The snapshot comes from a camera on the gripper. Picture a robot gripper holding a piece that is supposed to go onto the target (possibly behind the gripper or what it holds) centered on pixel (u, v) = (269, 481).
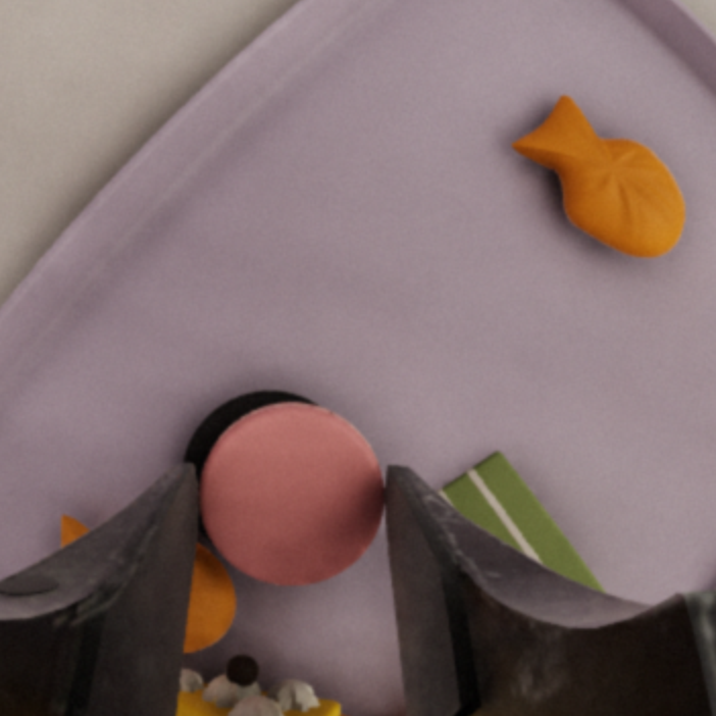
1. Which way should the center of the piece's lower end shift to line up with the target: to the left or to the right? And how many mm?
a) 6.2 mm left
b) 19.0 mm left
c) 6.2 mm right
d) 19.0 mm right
a
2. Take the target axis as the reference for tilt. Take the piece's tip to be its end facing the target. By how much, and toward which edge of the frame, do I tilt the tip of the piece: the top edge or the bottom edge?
6° toward the bottom edge
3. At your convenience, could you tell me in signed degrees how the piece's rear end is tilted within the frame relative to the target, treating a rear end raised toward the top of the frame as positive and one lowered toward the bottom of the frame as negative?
-6°
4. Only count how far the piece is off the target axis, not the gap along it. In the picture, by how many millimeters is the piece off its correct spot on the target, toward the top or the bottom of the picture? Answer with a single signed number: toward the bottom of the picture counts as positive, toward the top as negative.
+1.2 mm
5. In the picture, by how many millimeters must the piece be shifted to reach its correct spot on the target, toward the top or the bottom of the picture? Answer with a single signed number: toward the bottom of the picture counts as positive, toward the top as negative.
-1.2 mm
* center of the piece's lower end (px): (292, 489)
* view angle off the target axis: 9°
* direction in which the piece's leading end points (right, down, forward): [0.03, -0.20, 0.98]
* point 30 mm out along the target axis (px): (259, 501)
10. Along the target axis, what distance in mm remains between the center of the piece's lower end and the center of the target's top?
Can't tell exactly when looking along the axis: about 0 to 8 mm. A side view would settle it.
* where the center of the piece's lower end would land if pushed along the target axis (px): (292, 486)
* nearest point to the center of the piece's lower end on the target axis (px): (267, 484)
